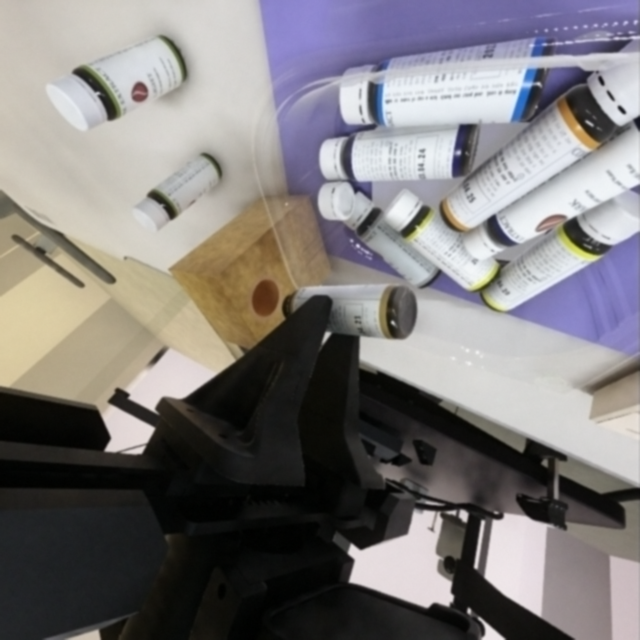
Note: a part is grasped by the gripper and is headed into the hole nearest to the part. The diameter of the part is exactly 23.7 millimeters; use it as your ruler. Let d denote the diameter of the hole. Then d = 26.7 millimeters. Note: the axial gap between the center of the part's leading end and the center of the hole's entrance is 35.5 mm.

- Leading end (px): [292, 307]
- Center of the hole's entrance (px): [266, 298]
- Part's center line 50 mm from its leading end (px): [366, 310]
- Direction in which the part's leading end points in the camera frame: [-0.75, -0.06, 0.66]
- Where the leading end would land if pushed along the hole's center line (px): [249, 298]
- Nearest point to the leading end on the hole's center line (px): [307, 307]
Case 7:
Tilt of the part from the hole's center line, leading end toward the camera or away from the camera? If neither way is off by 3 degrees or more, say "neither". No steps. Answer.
Away
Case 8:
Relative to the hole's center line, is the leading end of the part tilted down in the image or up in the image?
Down
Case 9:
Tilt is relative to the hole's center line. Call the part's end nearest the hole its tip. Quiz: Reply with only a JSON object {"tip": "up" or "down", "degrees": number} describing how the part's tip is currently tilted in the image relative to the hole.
{"tip": "down", "degrees": 7}
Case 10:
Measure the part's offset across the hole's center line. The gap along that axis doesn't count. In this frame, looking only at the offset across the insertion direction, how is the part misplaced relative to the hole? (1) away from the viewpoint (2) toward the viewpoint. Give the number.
2
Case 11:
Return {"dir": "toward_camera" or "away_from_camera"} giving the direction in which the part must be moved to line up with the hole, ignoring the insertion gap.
{"dir": "away_from_camera"}
